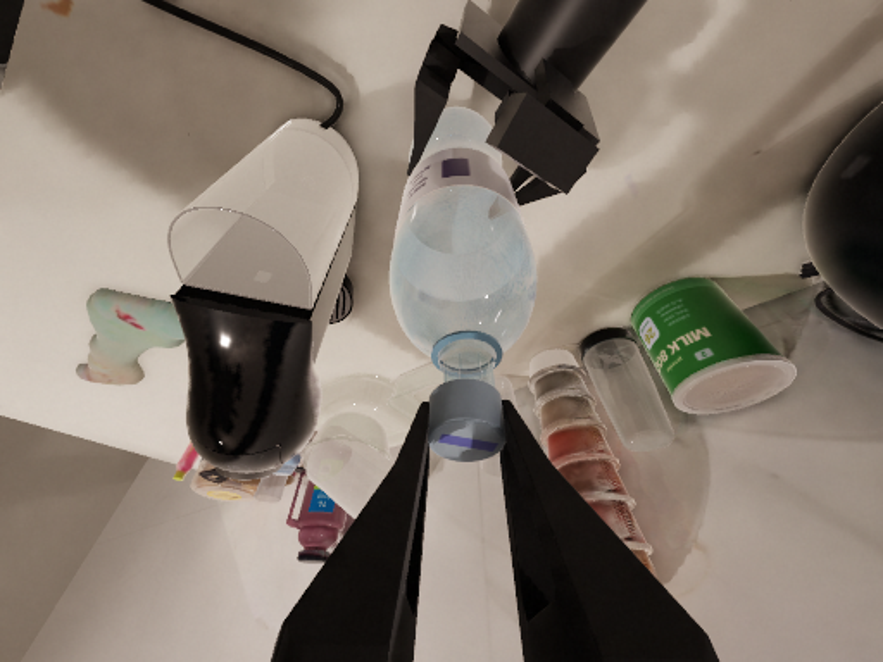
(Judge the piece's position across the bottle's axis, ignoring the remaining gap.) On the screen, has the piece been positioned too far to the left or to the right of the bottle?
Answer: It has been positioned too far to the left.
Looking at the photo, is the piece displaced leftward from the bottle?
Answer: Yes
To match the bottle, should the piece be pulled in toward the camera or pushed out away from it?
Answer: Pushed out
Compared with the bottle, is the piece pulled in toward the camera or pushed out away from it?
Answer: Pulled in
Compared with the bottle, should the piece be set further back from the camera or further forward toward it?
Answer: Further back
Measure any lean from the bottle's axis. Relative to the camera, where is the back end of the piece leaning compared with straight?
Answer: Toward the camera
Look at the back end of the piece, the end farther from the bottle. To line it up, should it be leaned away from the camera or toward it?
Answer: Away
